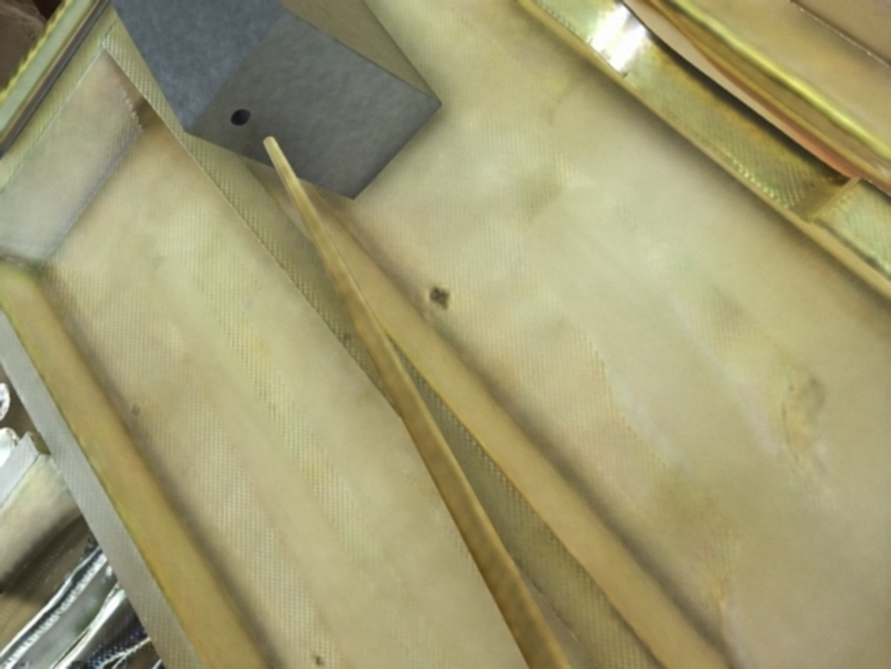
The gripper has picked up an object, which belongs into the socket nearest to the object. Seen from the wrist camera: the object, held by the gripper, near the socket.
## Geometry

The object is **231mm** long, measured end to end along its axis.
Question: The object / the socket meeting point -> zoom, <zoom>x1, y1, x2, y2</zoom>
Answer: <zoom>160, 70, 290, 200</zoom>
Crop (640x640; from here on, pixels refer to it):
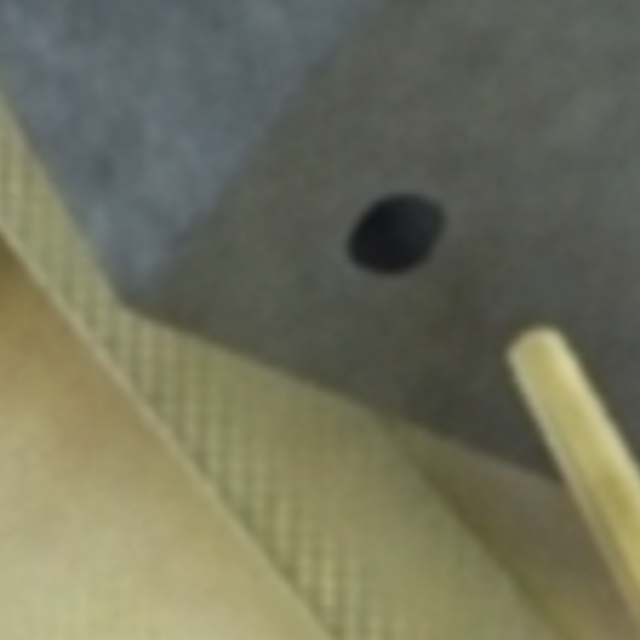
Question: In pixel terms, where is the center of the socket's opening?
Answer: (396, 234)
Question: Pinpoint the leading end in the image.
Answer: (536, 350)
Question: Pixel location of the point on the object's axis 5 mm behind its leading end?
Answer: (571, 417)
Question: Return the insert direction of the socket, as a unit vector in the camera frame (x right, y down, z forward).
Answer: [-0.49, -0.74, 0.45]
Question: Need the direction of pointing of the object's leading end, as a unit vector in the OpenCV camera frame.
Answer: [-0.45, -0.77, 0.45]
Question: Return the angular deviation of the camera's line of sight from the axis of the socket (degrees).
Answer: 46°
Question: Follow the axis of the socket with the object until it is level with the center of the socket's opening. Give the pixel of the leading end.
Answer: (457, 224)
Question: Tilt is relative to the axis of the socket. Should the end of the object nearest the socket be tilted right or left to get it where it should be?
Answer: left
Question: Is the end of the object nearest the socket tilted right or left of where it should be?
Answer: right
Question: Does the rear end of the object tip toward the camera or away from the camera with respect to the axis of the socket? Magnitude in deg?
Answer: 0°
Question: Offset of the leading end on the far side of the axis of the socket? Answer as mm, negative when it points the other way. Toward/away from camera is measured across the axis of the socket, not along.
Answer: 1.6
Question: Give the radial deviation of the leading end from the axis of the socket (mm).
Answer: 3.4 mm
